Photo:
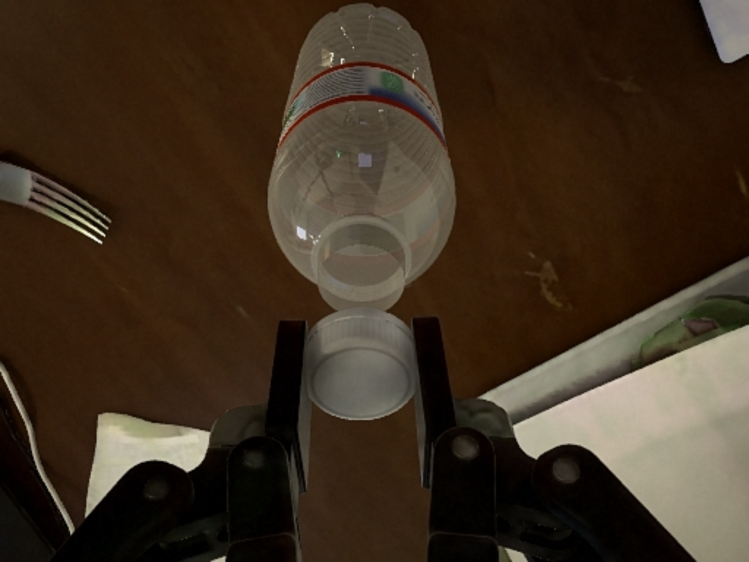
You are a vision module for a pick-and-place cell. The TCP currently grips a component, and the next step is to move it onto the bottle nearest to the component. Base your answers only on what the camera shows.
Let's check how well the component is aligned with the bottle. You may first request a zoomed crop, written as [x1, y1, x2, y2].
[230, 190, 480, 440]
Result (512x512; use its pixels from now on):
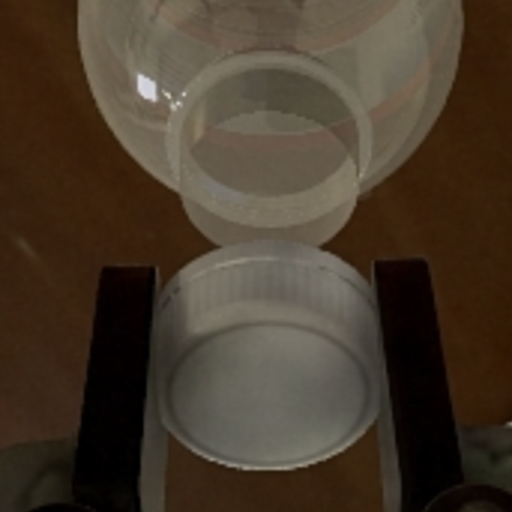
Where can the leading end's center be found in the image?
(267, 328)
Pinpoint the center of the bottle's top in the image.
(269, 187)
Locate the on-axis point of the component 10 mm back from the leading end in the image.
(268, 386)
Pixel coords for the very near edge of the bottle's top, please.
(270, 110)
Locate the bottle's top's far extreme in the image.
(268, 259)
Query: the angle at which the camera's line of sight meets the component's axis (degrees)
43 degrees
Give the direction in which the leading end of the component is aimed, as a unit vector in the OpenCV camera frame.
[-0.02, -0.60, 0.80]
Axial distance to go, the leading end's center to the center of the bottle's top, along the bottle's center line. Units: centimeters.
2.49 cm
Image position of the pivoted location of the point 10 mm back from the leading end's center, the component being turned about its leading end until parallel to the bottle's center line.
(267, 383)
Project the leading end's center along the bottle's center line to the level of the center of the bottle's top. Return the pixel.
(269, 211)
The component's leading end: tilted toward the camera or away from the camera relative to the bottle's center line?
Toward
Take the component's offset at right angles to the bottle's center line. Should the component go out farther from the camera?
No
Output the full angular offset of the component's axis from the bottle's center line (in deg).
3 degrees
